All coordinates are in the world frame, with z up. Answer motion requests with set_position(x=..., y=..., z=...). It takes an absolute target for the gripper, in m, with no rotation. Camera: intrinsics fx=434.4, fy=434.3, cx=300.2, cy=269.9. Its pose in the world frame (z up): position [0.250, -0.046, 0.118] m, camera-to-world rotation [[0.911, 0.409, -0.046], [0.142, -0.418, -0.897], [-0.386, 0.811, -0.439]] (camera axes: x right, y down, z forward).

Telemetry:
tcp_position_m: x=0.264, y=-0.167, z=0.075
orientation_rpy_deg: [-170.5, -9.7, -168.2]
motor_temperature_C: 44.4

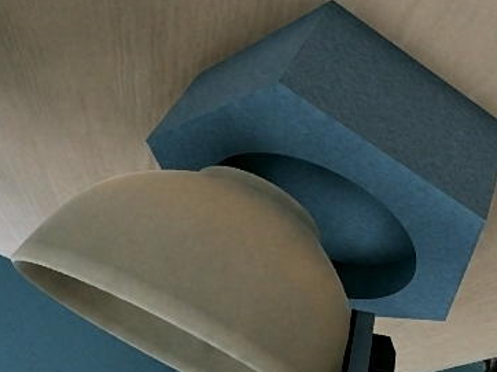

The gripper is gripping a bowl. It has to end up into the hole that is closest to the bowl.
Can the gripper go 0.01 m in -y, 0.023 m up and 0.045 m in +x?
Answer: set_position(x=0.309, y=-0.177, z=0.098)
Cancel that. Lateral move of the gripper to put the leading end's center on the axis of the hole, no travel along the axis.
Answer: set_position(x=0.282, y=-0.176, z=0.075)
